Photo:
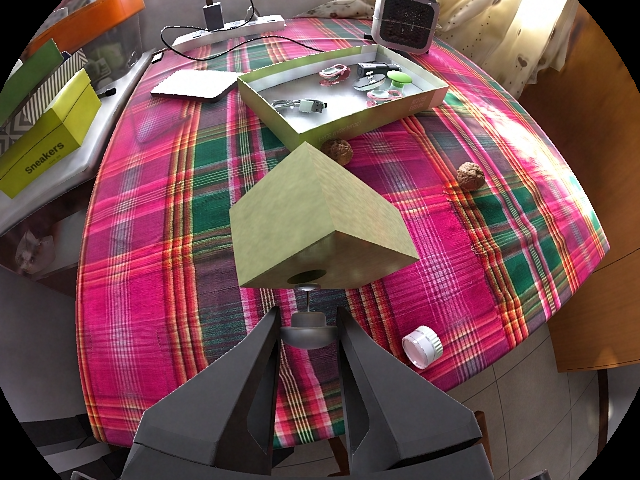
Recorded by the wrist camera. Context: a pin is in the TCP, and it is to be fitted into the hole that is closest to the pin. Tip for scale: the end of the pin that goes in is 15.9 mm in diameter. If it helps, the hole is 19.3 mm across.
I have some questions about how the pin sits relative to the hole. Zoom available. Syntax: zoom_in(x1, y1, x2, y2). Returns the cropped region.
zoom_in(250, 250, 360, 360)
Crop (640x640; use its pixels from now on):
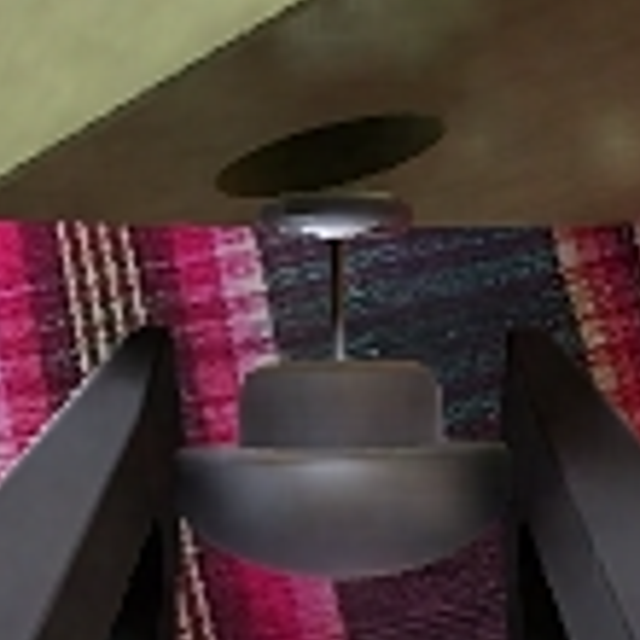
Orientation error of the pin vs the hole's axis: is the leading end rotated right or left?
right
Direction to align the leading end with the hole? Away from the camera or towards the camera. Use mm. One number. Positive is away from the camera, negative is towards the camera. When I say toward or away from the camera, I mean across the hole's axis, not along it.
+1
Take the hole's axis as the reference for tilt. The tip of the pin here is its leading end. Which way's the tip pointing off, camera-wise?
Toward the camera.
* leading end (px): (334, 196)
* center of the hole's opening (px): (331, 158)
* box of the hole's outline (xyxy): [214, 113, 445, 198]
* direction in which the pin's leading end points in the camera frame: [-0.03, -0.95, 0.31]
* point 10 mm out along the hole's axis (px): (362, 276)
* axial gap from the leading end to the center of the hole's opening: 3 mm
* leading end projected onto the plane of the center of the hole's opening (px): (324, 157)
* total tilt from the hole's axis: 14 deg
